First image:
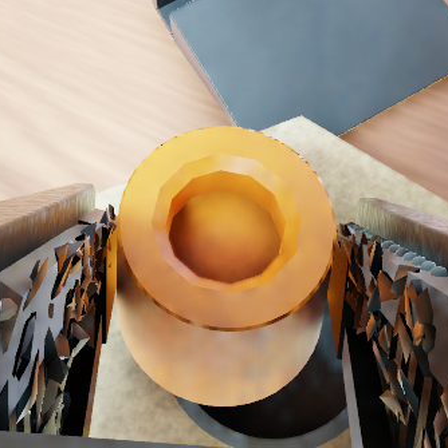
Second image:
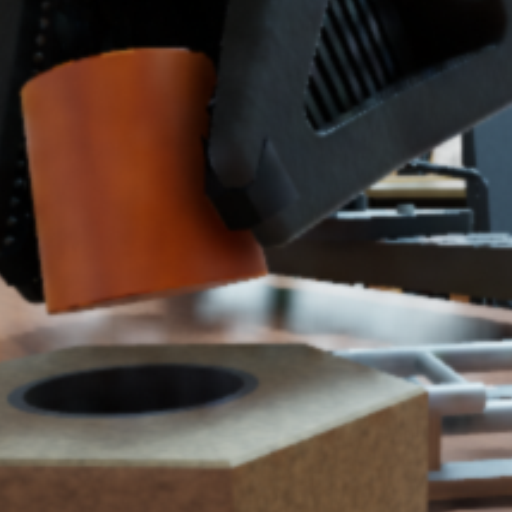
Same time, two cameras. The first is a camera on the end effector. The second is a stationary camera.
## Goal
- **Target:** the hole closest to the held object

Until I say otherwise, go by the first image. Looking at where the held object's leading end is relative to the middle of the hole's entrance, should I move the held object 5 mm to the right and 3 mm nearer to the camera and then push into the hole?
Not yet. Tilt the held object's rear end 9 degrees to the left and 7 degrees further from the camera, pivoting on its lower end. Then make that move, and slide it straight in.
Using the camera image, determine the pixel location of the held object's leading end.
(218, 295)
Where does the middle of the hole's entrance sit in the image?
(268, 330)
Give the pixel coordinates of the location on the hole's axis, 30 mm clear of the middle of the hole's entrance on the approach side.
(242, 251)
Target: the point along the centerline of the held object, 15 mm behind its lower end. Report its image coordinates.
(222, 259)
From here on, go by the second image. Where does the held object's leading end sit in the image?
(158, 295)
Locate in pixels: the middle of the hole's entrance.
(134, 387)
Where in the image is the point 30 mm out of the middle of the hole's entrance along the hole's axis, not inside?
(117, 165)
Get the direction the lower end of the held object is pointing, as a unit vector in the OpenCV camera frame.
[0.18, 0.97, 0.15]
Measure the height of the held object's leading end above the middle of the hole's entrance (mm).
13
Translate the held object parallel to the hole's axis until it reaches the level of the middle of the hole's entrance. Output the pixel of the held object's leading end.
(165, 391)
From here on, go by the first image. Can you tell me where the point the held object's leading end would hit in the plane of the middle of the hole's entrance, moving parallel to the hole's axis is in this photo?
(232, 326)
